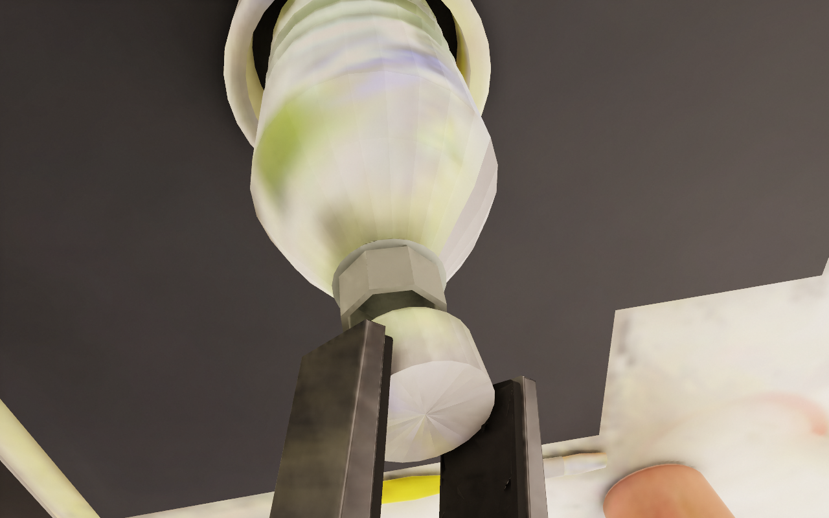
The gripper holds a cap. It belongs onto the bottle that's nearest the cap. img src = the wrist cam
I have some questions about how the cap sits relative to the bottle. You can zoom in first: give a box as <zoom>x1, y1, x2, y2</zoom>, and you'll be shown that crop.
<zoom>310, 240, 560, 490</zoom>
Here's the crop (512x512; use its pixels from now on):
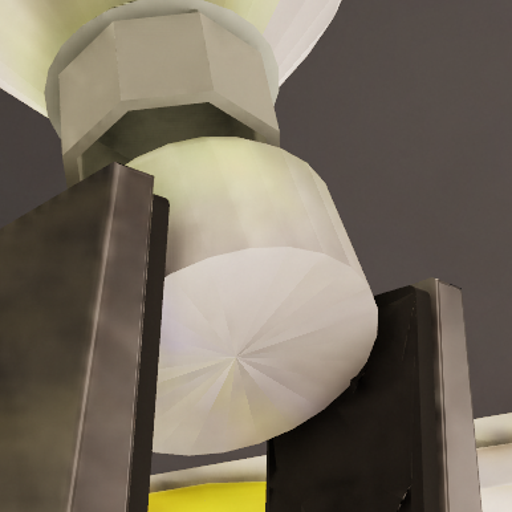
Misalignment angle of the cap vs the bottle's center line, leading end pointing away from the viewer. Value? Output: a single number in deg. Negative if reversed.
1
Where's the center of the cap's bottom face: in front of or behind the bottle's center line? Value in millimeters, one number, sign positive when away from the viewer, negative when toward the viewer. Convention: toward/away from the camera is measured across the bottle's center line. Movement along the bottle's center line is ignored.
5
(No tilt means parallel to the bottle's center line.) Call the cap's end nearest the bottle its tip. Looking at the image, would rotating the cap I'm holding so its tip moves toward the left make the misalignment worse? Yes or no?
Yes
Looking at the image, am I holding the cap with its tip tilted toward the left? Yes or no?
Yes
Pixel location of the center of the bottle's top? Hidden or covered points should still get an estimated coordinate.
(172, 176)
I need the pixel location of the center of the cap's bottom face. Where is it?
(193, 234)
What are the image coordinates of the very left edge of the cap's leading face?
(59, 268)
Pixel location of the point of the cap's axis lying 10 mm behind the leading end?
(218, 306)
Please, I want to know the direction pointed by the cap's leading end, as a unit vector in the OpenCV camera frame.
[-0.25, -0.57, 0.78]
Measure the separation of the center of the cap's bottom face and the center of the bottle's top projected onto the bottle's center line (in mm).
4
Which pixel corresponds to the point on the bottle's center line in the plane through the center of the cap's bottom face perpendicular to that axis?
(176, 203)
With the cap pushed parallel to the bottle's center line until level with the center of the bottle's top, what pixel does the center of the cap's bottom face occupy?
(189, 207)
